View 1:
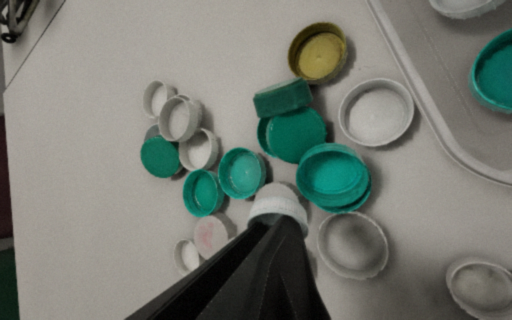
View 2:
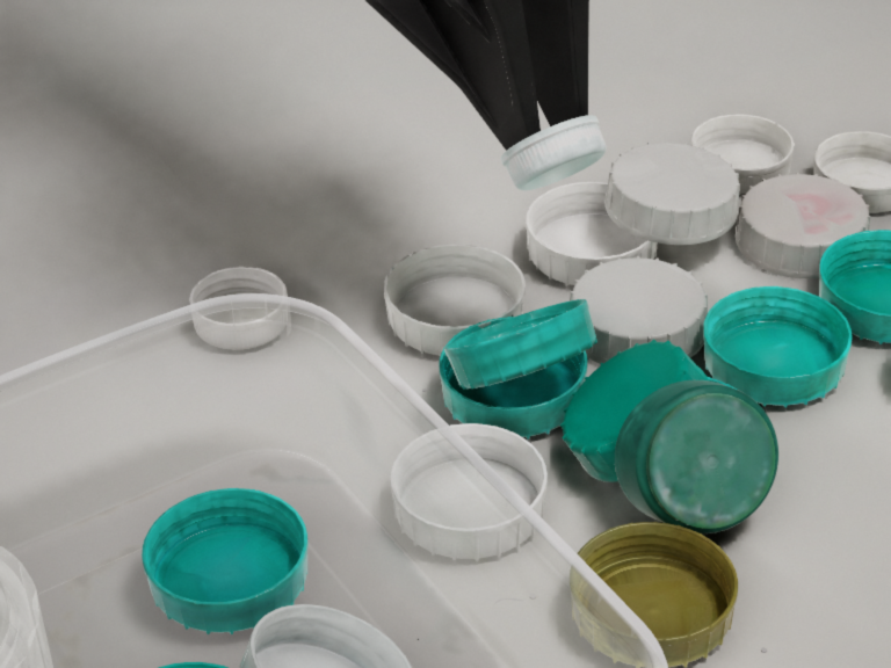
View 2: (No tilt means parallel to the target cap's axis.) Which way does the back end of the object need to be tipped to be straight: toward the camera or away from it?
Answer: The back end needs to be tipped toward the camera.
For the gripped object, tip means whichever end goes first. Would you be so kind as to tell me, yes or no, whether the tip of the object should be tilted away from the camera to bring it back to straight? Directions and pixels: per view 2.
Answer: Yes
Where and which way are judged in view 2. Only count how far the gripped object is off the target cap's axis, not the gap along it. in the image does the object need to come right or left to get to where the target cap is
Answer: left
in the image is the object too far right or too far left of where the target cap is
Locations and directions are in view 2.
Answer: too far right
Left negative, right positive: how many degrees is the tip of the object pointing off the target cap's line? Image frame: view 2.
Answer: 4°
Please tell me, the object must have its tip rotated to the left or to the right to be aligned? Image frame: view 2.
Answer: To the left.
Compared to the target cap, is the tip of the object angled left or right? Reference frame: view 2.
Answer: Right.
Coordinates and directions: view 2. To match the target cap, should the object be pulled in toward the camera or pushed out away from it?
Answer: Pushed out
